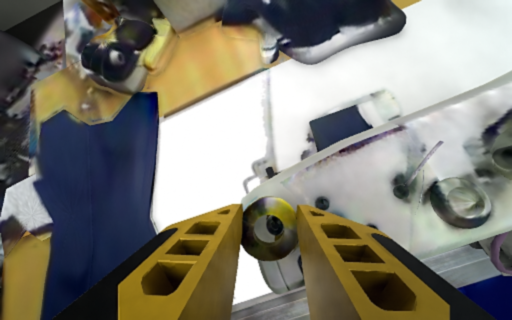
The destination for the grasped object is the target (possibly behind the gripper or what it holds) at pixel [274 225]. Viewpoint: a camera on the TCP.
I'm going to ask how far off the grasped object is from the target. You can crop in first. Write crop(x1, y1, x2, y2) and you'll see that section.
crop(230, 180, 330, 280)
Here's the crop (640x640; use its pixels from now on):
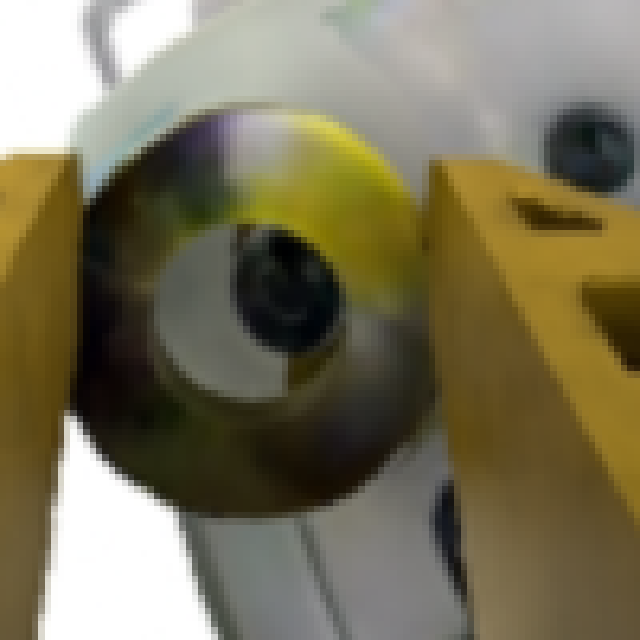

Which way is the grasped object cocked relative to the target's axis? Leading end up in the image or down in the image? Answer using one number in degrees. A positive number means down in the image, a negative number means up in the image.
-12
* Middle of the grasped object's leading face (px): x=245, y=299
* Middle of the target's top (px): x=287, y=293
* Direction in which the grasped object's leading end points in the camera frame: [0.09, 0.01, 1.00]
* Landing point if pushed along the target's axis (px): x=249, y=290
